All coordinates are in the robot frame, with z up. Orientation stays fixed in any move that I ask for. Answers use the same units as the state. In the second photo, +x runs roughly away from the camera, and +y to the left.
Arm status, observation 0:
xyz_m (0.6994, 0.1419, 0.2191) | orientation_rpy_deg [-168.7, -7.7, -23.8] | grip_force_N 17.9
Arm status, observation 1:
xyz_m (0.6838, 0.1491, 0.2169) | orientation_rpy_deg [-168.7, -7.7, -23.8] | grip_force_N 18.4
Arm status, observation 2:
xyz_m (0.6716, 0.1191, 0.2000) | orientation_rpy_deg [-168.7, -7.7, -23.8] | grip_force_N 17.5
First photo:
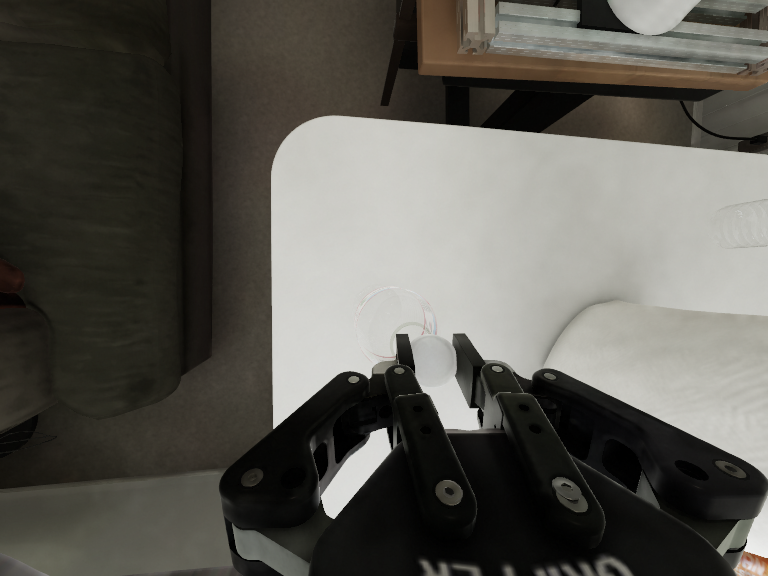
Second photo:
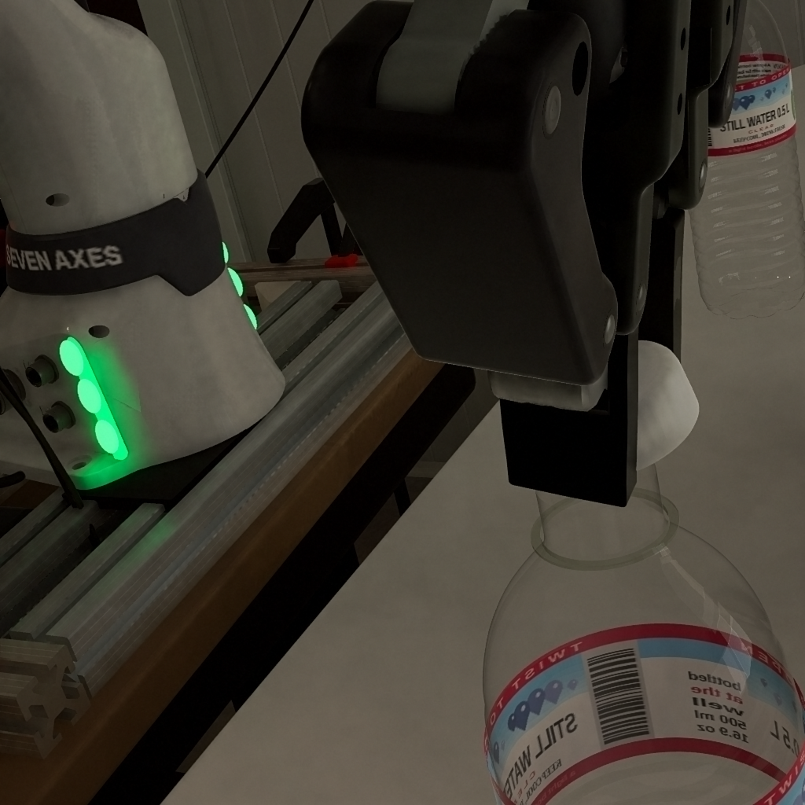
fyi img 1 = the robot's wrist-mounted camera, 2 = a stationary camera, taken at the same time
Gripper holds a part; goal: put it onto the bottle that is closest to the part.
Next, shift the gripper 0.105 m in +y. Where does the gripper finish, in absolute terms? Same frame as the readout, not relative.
(0.6716, 0.2241, 0.2000)
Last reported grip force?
17.5 N
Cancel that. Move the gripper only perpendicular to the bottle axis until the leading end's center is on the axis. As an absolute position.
(0.6680, 0.1260, 0.2000)
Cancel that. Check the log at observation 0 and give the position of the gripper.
(0.6994, 0.1419, 0.2191)
